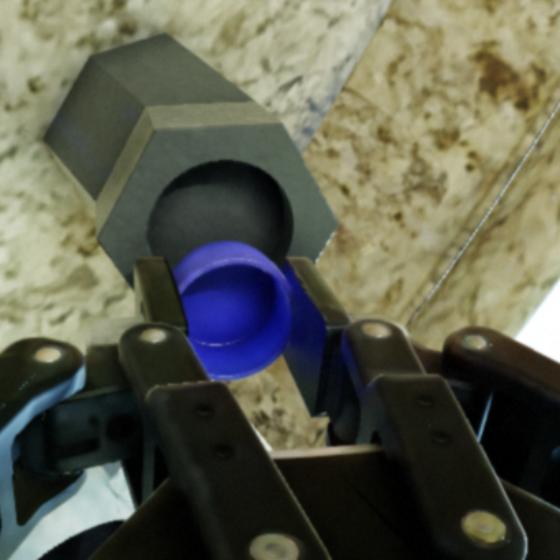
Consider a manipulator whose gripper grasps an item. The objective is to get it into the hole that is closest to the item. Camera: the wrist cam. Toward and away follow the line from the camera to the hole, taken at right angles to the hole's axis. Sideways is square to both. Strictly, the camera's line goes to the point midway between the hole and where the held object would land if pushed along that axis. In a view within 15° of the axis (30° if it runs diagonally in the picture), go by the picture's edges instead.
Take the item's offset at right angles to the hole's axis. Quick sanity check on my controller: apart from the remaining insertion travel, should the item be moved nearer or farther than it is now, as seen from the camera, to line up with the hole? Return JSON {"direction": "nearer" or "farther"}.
{"direction": "nearer"}

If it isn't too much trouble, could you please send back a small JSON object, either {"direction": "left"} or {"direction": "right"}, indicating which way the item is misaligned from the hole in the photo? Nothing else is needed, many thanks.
{"direction": "left"}

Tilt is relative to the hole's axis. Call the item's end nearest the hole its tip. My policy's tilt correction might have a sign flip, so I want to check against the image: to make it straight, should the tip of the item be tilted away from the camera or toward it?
The tip should be tilted toward the camera.

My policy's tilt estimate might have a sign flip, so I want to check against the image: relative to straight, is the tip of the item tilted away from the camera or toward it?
The tip is tilted away from the camera.
